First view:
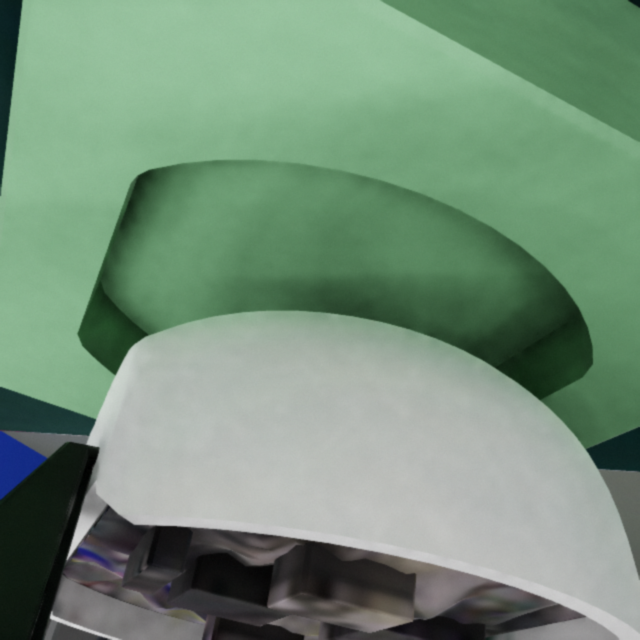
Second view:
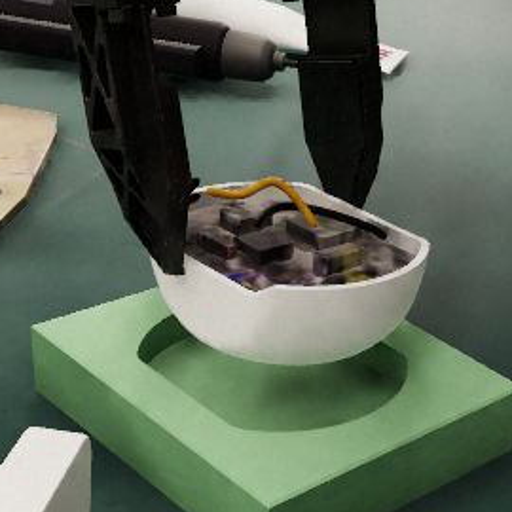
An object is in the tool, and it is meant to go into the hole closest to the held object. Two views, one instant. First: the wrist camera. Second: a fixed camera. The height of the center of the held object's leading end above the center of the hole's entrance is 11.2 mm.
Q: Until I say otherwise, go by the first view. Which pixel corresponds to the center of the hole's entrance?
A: (311, 354)

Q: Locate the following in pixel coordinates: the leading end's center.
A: (327, 425)

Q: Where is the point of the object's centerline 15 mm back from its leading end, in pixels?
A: (313, 525)

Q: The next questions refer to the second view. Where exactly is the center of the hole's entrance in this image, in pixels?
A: (274, 356)

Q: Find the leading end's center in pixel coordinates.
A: (284, 319)

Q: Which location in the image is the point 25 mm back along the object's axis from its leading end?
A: (288, 242)

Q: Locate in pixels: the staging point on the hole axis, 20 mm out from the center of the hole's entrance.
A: (277, 298)

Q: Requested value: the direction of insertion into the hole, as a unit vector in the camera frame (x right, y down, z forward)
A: [-0.10, 0.85, 0.52]

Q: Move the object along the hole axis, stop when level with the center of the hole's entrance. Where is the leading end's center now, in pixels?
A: (283, 350)

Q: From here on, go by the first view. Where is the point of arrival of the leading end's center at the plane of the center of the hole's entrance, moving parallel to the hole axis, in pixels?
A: (340, 360)

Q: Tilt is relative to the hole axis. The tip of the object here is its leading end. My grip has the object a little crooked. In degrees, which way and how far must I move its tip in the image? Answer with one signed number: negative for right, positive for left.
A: -3°

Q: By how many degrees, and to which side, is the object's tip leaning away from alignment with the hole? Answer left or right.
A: 3 degrees, left

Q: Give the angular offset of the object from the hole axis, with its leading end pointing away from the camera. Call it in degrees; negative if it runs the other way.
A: +1
